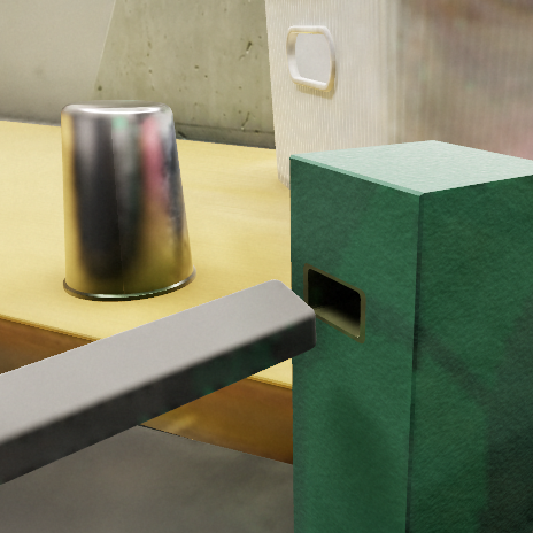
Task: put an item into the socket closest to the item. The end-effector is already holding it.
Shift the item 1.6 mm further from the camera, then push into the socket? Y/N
No. That move goes the wrong way. Tilt the item's back end 5° toward the top of the picture and 4° nearer to the camera, pivoting on its leading end. Turn it 6° anticlockwise, as seen from its back end. Shift the item 1.6 mm nearer to the camera. Then push it straight in.
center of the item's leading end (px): [299, 309]
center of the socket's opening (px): [332, 301]
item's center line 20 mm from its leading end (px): [200, 347]
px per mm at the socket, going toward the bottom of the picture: 5.1
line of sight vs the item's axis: 64°
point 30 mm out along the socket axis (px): [183, 343]
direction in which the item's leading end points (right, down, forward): [0.75, -0.25, 0.61]
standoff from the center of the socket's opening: 6.6 mm
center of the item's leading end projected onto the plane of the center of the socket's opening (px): [328, 301]
